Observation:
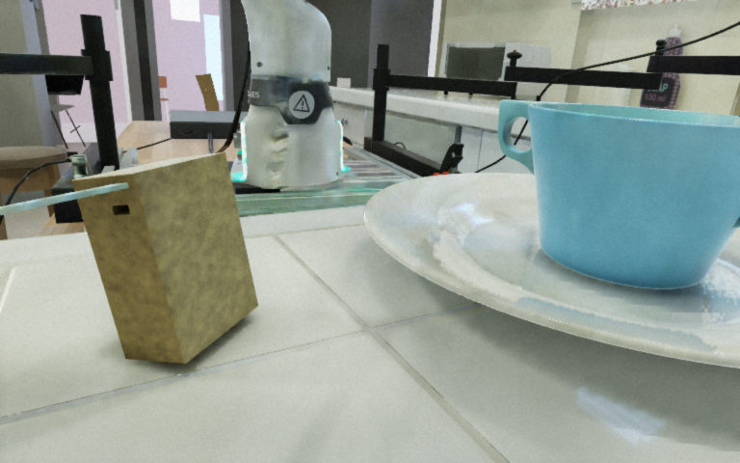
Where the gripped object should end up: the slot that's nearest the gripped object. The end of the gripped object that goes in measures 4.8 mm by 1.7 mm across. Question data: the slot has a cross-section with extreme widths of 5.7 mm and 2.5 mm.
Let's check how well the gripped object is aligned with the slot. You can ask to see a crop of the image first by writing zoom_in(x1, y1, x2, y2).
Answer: zoom_in(10, 60, 170, 220)
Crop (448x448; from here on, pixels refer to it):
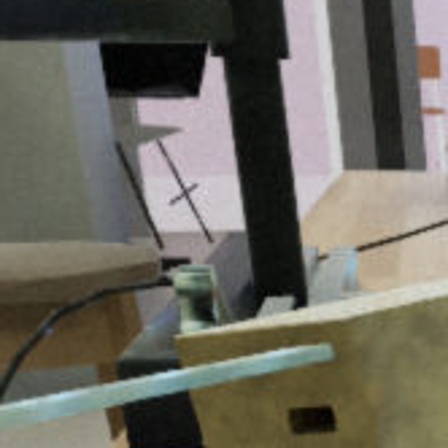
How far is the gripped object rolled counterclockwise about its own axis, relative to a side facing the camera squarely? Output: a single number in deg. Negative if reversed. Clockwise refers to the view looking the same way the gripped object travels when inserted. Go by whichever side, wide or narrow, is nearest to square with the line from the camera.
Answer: -6
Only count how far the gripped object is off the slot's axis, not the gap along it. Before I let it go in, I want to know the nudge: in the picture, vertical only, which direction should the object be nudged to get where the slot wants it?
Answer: Down
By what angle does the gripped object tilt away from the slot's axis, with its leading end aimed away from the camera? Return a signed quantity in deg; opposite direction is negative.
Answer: 0
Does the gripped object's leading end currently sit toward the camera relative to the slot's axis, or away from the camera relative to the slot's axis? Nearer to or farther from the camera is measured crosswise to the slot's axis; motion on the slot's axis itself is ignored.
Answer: toward
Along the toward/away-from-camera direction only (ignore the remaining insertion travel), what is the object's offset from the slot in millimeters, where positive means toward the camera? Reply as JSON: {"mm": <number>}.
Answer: {"mm": 6}
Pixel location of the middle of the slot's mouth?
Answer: (312, 420)
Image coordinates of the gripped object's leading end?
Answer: (316, 352)
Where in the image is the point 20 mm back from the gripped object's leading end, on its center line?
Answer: (101, 402)
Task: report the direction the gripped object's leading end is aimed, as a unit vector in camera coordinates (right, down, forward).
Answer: [0.34, -0.28, 0.90]
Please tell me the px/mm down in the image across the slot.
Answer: 11.1
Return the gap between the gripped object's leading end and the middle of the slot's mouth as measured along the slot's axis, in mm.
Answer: 2 mm
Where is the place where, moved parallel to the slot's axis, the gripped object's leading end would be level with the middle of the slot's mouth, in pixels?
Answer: (333, 347)
